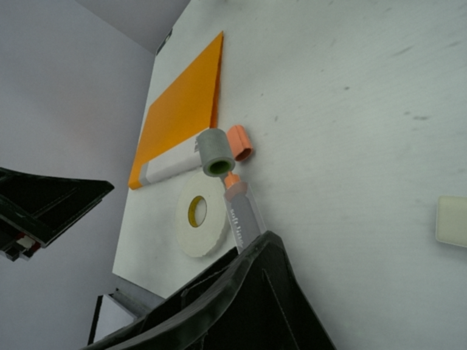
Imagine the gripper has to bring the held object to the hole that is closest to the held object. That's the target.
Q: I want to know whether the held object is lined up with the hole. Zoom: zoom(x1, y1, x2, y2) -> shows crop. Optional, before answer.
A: zoom(170, 150, 270, 250)
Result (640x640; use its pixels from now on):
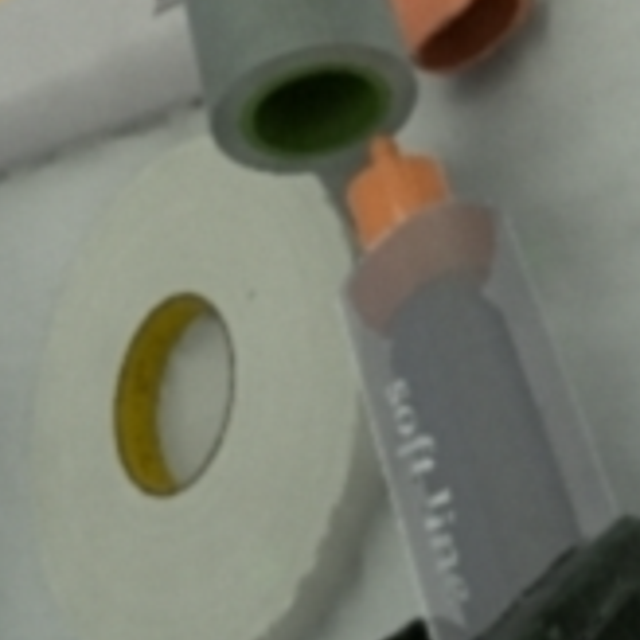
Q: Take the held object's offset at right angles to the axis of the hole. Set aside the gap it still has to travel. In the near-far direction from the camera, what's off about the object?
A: It's too far from the camera.
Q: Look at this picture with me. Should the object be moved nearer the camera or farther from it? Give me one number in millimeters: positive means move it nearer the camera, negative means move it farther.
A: +2.3 mm
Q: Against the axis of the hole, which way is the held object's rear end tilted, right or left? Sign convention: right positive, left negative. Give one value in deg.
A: 1
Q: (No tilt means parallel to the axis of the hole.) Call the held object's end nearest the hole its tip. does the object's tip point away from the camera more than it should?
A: no
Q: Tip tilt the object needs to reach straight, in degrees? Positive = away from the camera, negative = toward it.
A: +2°
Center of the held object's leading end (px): (380, 138)
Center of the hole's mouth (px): (316, 113)
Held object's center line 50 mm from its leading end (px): (508, 533)
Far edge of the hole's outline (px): (327, 148)
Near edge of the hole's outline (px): (304, 74)
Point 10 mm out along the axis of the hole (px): (334, 178)
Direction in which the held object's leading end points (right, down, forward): [-0.27, -0.81, 0.51]
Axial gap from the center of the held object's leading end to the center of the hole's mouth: 4.6 mm
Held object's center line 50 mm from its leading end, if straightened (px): (497, 531)
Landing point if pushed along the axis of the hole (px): (371, 108)
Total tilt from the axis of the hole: 2°
